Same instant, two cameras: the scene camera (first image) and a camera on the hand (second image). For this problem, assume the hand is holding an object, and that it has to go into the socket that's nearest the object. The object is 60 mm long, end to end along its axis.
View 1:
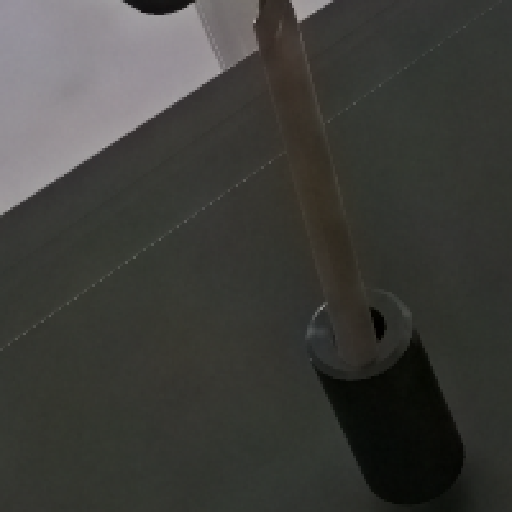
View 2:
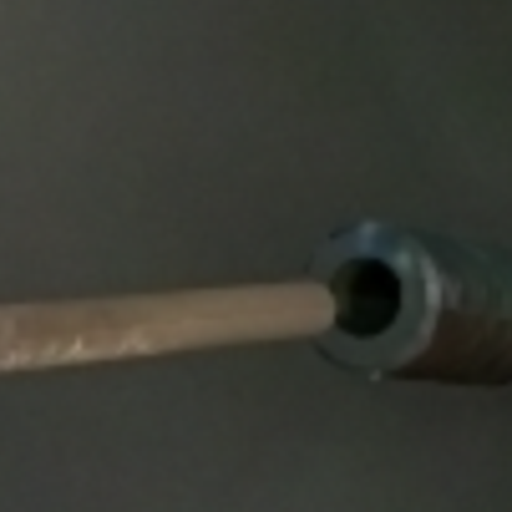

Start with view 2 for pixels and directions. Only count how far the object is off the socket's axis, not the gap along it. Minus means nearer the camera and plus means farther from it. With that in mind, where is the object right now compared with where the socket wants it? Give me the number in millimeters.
+2 mm
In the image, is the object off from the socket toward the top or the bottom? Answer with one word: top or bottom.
bottom
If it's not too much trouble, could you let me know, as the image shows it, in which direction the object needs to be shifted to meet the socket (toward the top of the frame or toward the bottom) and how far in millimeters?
Toward the top of the frame, 1 mm
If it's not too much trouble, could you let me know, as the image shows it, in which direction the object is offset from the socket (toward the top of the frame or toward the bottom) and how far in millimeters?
Toward the bottom of the frame, 1 mm
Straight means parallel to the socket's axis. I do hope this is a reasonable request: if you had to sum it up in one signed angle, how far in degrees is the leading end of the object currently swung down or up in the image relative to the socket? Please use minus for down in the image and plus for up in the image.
+5.4°
